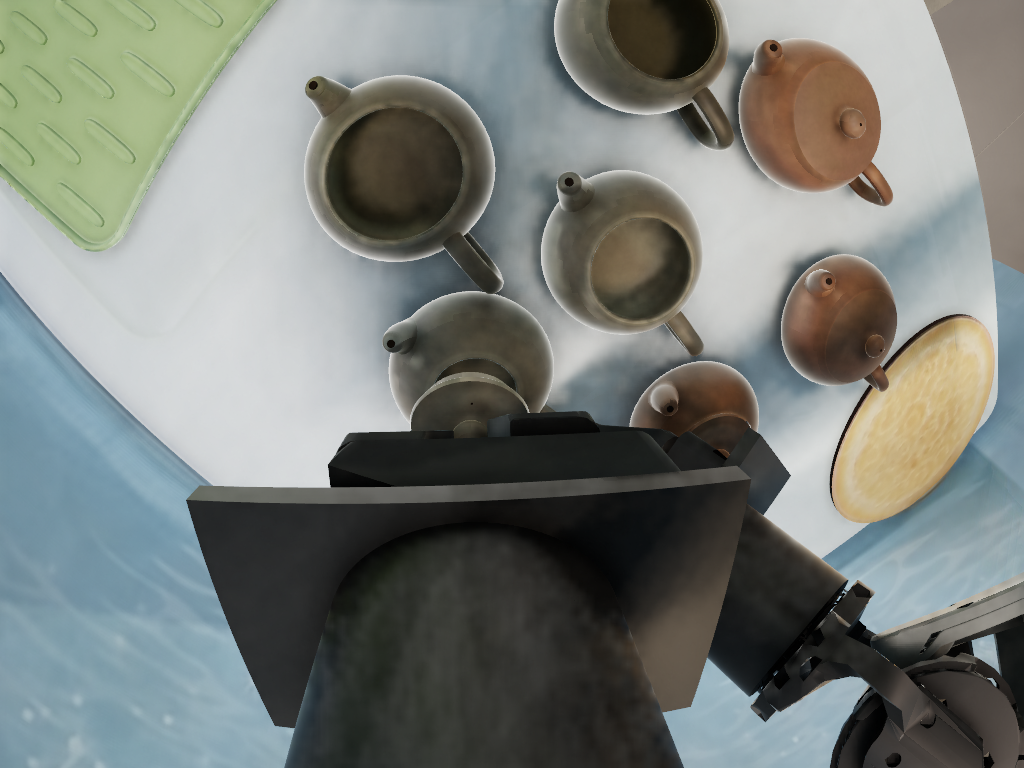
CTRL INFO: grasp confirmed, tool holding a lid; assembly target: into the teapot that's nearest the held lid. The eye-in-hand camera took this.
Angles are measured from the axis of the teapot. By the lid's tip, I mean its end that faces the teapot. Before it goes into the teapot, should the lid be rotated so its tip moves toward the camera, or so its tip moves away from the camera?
It should be rotated so its tip moves away from the camera.
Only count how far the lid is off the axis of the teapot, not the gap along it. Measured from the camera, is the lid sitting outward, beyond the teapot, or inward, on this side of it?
Inward
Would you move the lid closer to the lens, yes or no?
No
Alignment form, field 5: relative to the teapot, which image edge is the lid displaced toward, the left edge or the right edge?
Left edge
